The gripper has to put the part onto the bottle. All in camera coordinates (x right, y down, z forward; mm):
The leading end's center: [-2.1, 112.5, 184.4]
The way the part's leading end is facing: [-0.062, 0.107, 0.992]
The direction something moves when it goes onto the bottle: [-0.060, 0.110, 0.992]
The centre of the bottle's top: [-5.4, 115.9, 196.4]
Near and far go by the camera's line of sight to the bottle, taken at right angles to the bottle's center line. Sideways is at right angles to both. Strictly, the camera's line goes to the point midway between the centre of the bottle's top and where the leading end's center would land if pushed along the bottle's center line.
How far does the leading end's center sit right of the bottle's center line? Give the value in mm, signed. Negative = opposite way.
2.7

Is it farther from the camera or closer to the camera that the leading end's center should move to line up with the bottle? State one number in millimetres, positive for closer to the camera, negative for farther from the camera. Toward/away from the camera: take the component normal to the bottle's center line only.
-1.9

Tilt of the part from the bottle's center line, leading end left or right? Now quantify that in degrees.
0°
